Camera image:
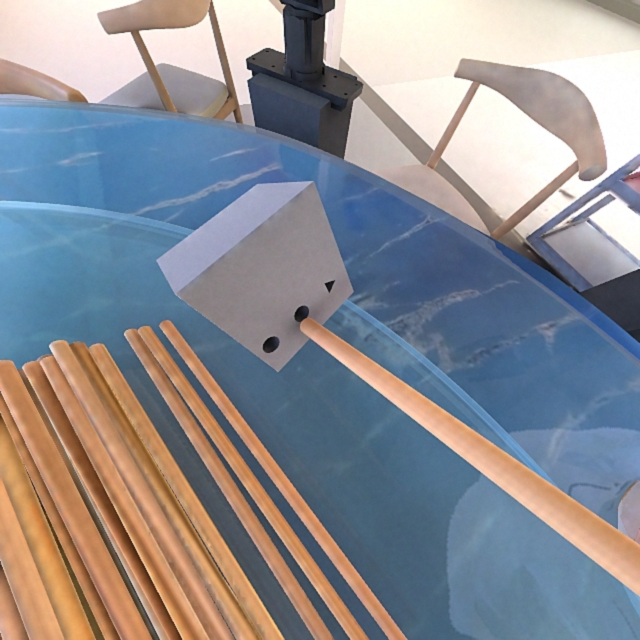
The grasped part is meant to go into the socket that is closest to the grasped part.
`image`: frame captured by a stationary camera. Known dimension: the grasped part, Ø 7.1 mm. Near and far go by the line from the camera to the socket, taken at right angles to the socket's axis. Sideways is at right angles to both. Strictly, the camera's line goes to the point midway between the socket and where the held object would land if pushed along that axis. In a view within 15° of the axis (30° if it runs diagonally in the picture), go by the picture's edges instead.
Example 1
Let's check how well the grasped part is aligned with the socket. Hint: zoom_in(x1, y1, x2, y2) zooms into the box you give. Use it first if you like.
zoom_in(260, 270, 360, 370)
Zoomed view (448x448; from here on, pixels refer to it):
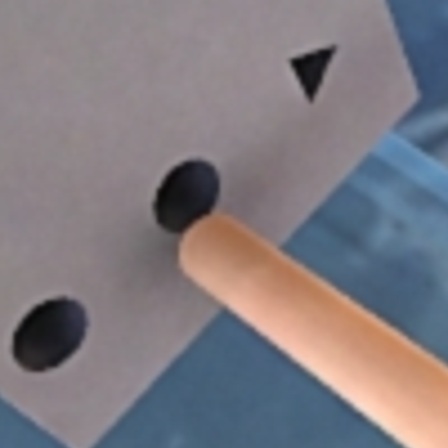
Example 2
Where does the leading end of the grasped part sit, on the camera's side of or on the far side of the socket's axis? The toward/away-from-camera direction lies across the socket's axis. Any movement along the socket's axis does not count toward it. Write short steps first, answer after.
Leading end at (205, 243), socket at (187, 196)
Gap along the axis ≈ 2.7 mm
Pushed straight in, it lands at (189, 232)
Its miss has a component of 21.8 px away from the camera
Scale that way ≈ 7.04 px/mm
Offset = 21.8 / 7.04 = 3.1 mm
Final answer: far side
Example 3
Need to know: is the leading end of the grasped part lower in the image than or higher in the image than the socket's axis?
lower
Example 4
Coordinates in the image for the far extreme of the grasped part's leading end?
(225, 256)
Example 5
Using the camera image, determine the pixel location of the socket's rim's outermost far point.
(210, 212)
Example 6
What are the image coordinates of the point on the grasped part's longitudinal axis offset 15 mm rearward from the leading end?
(305, 317)
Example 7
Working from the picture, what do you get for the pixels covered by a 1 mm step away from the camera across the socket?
7.2
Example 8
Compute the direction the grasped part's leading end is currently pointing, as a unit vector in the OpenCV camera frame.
[-0.64, -0.42, 0.64]
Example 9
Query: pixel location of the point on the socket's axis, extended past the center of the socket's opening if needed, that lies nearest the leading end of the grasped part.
(204, 207)
